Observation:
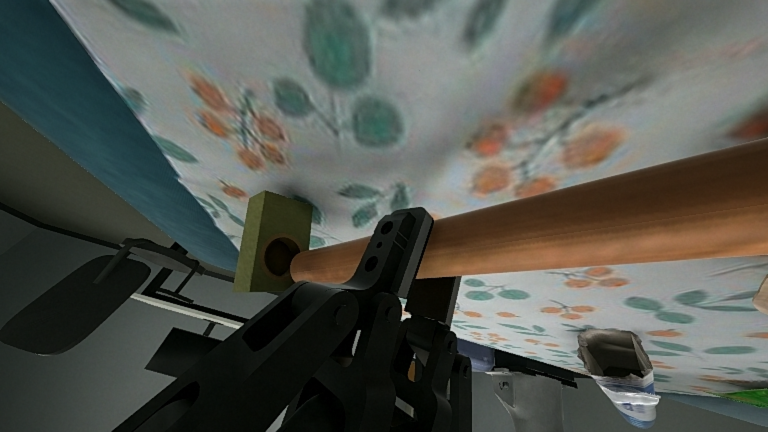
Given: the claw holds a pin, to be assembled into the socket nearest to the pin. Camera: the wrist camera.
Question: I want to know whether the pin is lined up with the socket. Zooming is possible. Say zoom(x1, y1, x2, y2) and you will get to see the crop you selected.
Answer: zoom(210, 190, 370, 350)
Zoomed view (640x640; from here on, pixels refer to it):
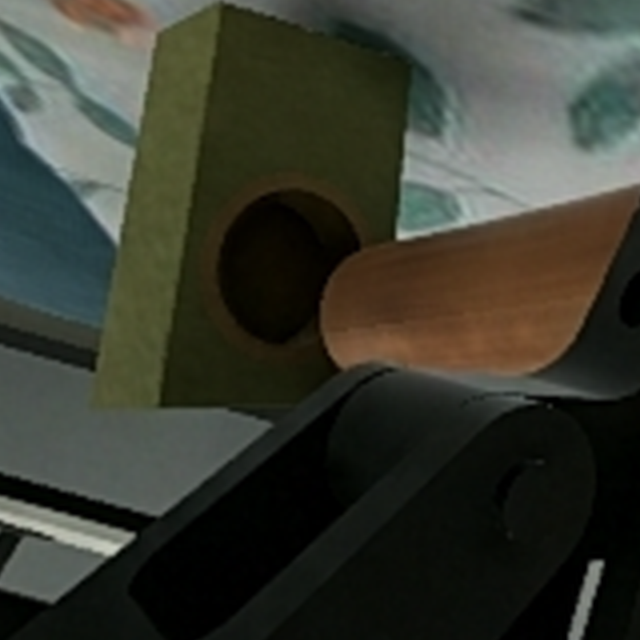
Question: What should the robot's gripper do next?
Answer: Tilt the pin's tail end 2° down in the image and 4° farther from the camera, pivoting on its leading end. Move the pin 11 mm up in the image and 11 mm closer to the camera. Then guide it straight in.
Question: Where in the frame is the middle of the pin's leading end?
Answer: (379, 314)
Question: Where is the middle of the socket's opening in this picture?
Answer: (295, 266)
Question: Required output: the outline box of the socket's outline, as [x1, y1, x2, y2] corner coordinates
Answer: [217, 189, 363, 347]
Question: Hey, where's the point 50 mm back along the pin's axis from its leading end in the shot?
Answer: (550, 286)
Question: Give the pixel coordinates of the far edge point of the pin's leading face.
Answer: (437, 304)
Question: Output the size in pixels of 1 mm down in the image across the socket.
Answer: 5.3
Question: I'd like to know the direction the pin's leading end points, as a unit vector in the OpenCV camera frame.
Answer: [-0.75, 0.23, 0.62]
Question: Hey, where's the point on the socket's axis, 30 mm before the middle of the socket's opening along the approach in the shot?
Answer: (391, 250)
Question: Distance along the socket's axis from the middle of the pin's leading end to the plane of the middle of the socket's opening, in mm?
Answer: 9 mm
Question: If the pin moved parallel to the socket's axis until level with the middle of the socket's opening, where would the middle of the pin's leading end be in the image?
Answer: (351, 317)
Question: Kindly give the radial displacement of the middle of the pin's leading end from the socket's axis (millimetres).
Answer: 15 mm
